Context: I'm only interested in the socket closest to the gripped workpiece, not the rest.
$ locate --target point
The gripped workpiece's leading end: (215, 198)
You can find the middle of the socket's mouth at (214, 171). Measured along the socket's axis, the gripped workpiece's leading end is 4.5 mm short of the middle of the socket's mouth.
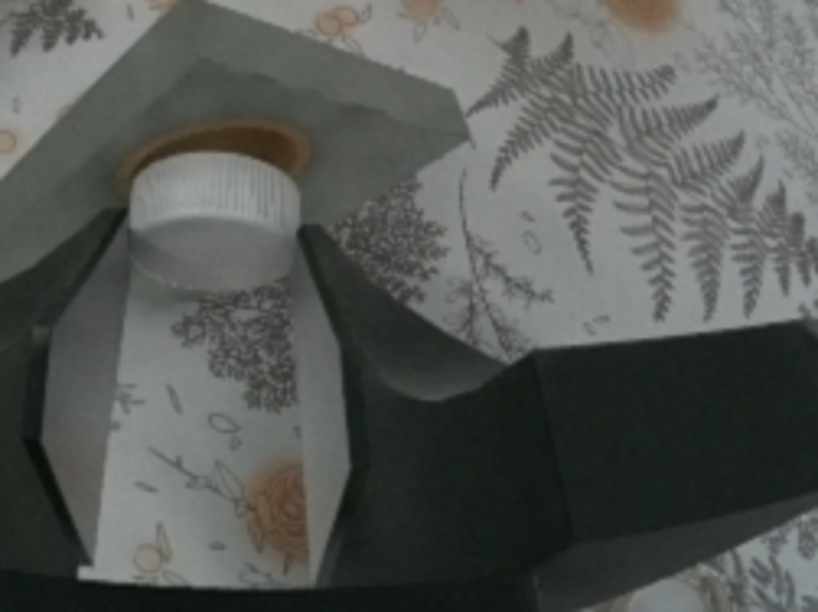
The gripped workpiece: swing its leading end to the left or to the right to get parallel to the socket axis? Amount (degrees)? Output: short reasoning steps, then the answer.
Leading end at (215, 198)
10 mm back along its center line: (213, 243)
If it were straight, that would be at (225, 245)
The difference has a component of 11.5 px to the left
At about 5.28 px/mm, that's 11.5 / 5.28 = 2.2 mm
Its rear end leans asin(2.2 / 10) = 13° that way, so its leading end points to the right
Answer: left, 13 deg
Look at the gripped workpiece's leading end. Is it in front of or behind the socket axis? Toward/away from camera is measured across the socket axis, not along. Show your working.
Leading end at (215, 198), socket at (214, 171)
Gap along the axis ≈ 4.5 mm
Pushed straight in, it lands at (211, 178)
Its miss has a component of 6.6 px away from the viewer
Scale that way ≈ 2.18 px/mm
Offset = 6.6 / 2.18 = 3.0 mm
Answer: behind
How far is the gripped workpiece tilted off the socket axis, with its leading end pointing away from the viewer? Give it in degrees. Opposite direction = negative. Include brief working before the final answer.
Leading end at (215, 198)
10 mm back along its center line: (213, 243)
If it were straight, that would be at (225, 245)
The difference has a component of 2.6 px toward the viewer
At about 1.82 px/mm, that's 2.6 / 1.82 = 1.4 mm
Its rear end leans asin(1.4 / 10) = 8° that way, so its leading end points away from the viewer
Answer: 8
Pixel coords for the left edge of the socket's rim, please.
(130, 187)
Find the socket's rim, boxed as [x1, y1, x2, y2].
[129, 127, 298, 207]
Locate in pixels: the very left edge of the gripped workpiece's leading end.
(133, 199)
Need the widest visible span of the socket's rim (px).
171 px
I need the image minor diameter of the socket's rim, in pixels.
74 px
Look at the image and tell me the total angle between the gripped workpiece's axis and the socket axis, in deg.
15 deg
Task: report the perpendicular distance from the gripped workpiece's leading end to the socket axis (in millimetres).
3.2 mm
